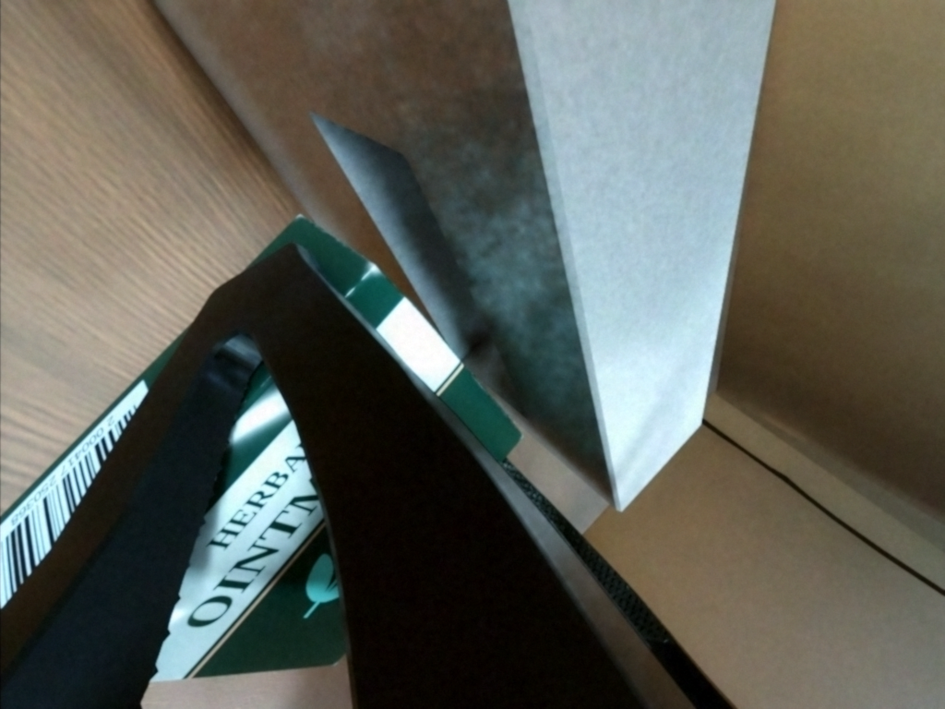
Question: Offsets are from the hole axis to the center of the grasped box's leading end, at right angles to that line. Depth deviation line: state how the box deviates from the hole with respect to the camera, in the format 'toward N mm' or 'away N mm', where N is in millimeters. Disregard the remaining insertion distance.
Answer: away 2.5 mm
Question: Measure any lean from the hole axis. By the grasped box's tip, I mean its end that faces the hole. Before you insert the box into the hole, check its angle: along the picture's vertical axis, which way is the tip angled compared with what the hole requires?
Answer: Up
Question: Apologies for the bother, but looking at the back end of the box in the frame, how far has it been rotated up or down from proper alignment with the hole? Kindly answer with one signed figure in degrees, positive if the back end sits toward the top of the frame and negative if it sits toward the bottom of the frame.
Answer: -7°
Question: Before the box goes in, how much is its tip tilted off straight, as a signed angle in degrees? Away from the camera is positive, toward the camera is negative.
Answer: -3°
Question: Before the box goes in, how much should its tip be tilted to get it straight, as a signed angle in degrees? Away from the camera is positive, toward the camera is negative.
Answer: +3°
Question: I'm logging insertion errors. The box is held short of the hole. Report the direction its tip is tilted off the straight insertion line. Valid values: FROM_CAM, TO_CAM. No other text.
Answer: TO_CAM
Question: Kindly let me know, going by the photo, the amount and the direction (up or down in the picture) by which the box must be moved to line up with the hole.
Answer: Up, 5.8 mm
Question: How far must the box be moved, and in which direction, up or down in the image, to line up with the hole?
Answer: 5.8 mm up
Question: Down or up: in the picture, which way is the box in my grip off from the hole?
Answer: down
